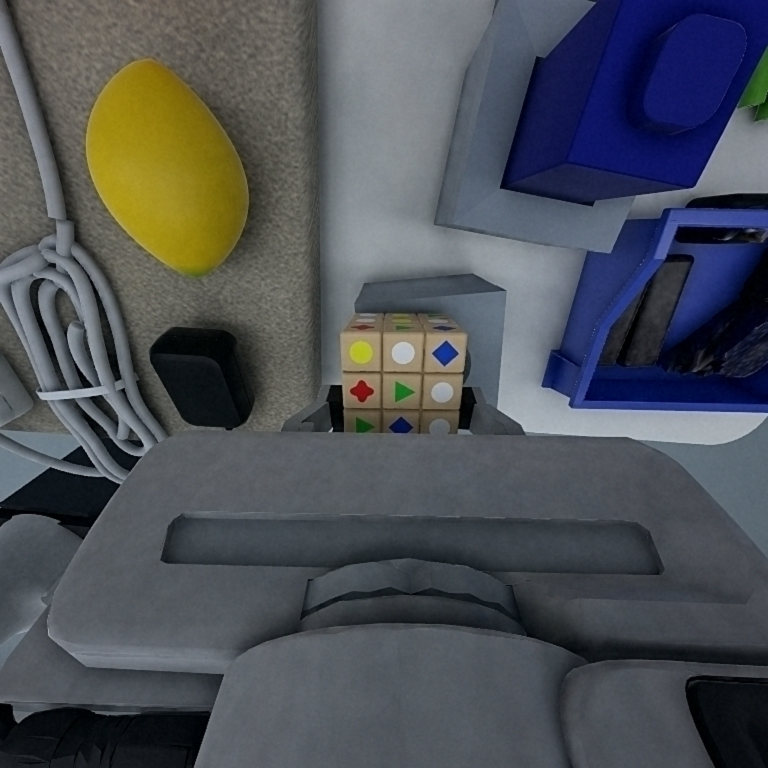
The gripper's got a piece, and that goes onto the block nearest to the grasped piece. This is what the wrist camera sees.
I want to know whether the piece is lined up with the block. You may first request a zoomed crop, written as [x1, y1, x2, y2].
[170, 160, 590, 580]
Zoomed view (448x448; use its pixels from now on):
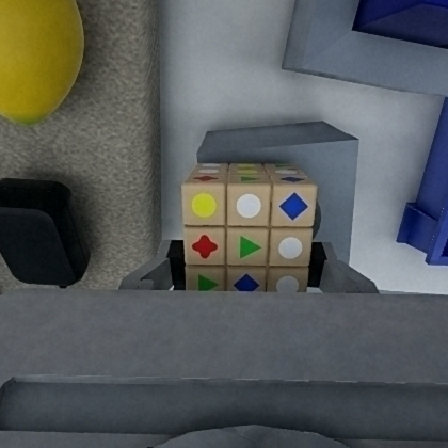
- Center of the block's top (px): (278, 221)
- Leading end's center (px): (244, 211)
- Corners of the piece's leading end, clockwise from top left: (196, 162), (295, 163), (288, 255), (198, 253)
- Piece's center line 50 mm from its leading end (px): (247, 241)
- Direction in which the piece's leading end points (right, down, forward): [0.02, -0.36, 0.93]
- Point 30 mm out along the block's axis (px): (285, 242)
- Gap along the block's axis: 4 mm
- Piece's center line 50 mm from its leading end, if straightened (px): (248, 250)
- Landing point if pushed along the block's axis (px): (244, 208)

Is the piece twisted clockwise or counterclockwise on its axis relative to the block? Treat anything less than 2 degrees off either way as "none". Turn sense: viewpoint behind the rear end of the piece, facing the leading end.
Clockwise

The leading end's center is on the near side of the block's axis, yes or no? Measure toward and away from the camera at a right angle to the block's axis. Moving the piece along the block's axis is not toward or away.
Yes

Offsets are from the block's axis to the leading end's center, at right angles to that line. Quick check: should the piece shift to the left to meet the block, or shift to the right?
It should shift to the right.

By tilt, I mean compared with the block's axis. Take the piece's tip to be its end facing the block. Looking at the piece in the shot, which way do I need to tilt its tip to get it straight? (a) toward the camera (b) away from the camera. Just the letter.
a

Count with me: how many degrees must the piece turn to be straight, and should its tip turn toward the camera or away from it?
5.4 degrees, toward the camera.
